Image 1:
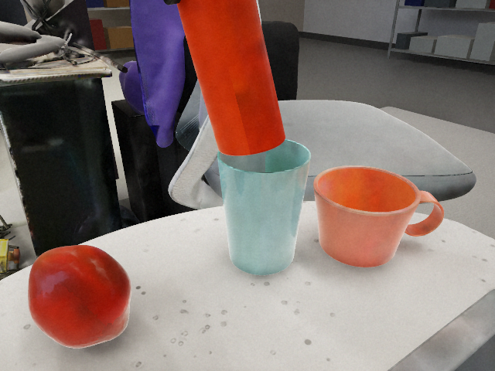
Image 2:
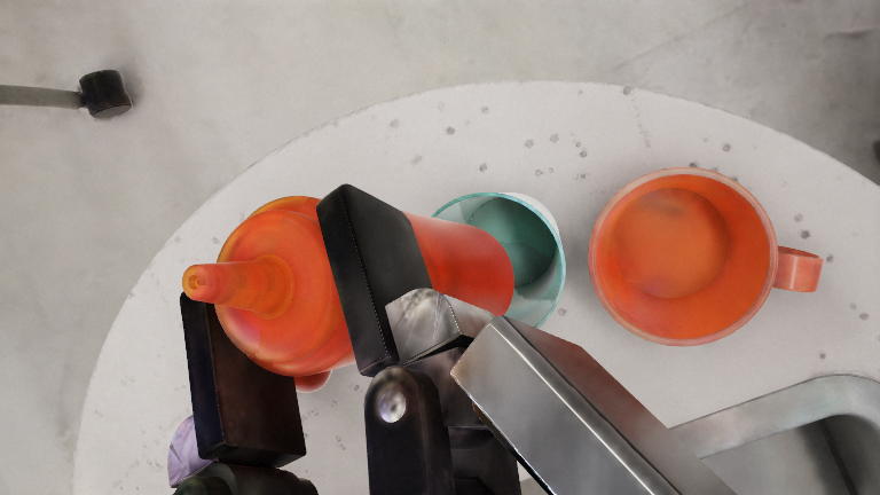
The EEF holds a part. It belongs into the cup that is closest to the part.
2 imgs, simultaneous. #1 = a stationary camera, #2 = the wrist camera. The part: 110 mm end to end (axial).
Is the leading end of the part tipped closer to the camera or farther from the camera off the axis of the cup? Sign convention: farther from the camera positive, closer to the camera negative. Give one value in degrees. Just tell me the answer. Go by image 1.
-4.4
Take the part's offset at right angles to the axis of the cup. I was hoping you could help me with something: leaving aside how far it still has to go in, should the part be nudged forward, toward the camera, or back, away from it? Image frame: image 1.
back
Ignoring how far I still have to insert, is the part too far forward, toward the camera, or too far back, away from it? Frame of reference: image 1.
It's too far forward.
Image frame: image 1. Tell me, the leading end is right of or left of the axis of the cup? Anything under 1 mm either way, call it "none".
left
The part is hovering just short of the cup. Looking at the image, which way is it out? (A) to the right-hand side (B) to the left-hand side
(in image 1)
B
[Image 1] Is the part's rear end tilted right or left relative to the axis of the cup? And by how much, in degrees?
left, 10.0°
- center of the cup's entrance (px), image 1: [264, 153]
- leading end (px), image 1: [252, 144]
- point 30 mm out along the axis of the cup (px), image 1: [265, 95]
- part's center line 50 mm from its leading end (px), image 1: [232, 38]
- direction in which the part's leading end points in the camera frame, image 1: [0.18, 0.90, 0.39]
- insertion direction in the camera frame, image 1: [0.01, 0.88, 0.47]
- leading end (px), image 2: [460, 281]
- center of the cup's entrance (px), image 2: [485, 270]
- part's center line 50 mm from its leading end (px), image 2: [388, 295]
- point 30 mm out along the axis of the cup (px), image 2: [468, 289]
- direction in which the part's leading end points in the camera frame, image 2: [0.36, -0.02, 0.93]
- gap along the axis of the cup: 6 mm
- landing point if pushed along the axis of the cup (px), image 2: [464, 277]
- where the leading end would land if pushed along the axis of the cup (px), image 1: [252, 155]
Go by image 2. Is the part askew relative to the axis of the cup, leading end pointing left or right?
right
